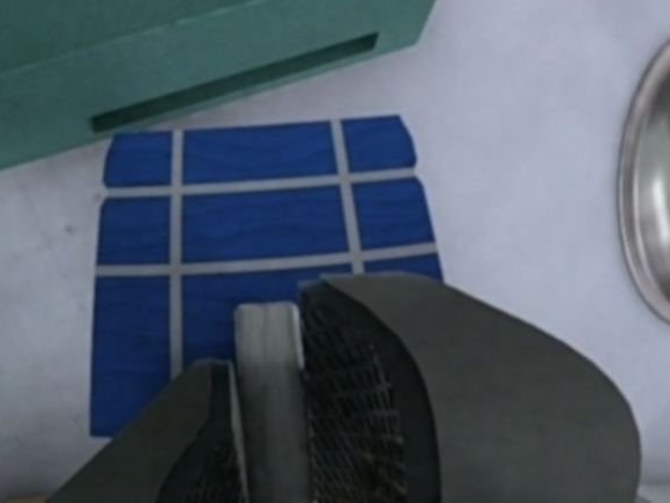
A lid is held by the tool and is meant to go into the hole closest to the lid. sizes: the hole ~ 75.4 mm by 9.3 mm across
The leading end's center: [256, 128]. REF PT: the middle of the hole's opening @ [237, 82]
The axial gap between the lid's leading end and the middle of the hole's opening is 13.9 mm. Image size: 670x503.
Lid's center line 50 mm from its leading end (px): [272, 345]
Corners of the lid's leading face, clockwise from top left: [112, 132], [401, 112], [398, 122], [116, 141]
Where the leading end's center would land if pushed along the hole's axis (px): [237, 78]
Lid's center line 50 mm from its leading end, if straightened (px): [339, 335]

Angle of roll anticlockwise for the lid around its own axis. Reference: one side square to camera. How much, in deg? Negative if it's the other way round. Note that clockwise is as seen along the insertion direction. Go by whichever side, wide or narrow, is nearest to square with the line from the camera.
+1

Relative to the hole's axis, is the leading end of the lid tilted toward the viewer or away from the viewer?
Away

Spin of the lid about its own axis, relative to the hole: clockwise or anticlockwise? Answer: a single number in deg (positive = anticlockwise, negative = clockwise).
+1

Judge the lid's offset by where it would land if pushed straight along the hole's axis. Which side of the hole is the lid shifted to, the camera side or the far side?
The camera side, 1.9 mm.

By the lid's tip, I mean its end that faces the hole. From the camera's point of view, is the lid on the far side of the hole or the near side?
The near side

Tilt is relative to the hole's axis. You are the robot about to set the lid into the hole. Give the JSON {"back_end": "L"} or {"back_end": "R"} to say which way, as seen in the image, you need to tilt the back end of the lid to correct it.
{"back_end": "R"}

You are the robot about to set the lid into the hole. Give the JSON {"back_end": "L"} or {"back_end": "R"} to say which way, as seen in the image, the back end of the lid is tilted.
{"back_end": "L"}
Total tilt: 19°
